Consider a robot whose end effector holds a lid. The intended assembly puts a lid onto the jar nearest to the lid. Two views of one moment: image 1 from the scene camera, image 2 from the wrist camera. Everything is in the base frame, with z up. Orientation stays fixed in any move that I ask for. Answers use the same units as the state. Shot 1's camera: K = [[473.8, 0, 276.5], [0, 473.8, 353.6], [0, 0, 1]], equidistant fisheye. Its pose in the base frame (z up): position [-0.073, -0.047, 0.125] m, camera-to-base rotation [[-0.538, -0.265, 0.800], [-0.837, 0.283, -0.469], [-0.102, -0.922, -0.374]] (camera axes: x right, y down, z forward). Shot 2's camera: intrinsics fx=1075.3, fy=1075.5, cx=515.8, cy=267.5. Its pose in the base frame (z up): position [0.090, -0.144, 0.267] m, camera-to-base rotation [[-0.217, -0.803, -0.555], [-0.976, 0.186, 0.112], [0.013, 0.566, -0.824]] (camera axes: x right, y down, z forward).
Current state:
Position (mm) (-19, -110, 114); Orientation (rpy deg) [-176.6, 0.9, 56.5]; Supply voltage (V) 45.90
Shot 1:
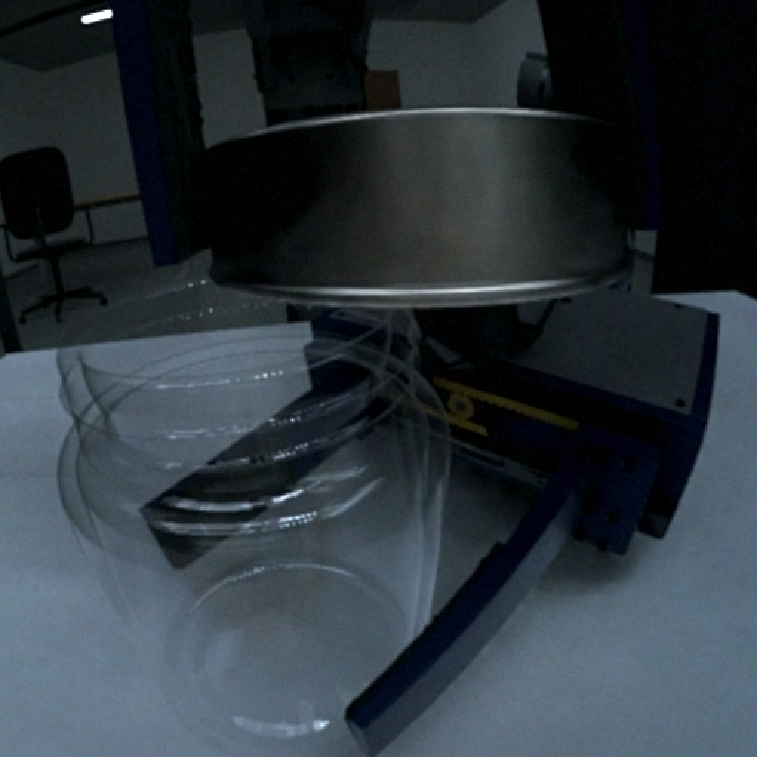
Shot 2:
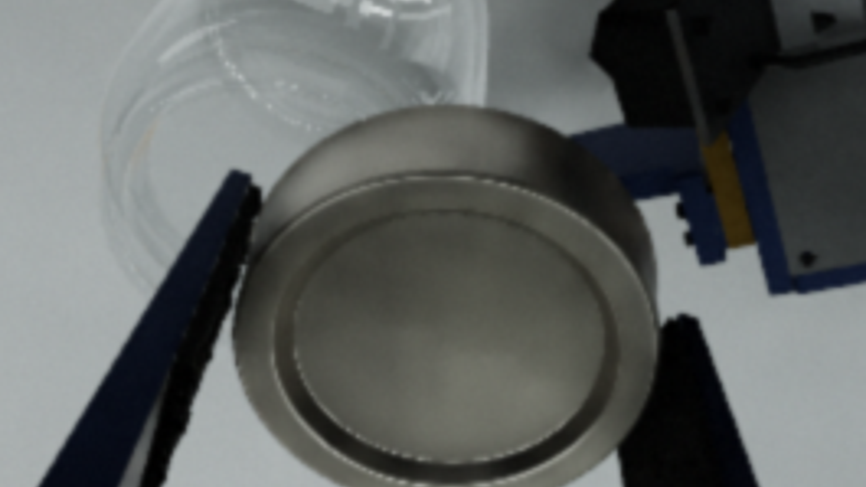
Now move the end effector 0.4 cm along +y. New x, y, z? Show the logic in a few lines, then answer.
Now at (-19, -110, 114)
Move by (0, 4, 0)
x: -19 + 0 = -19
y: -110 + 4 = -106
z: 114 + 0 = 114
Answer: (-19, -106, 114)
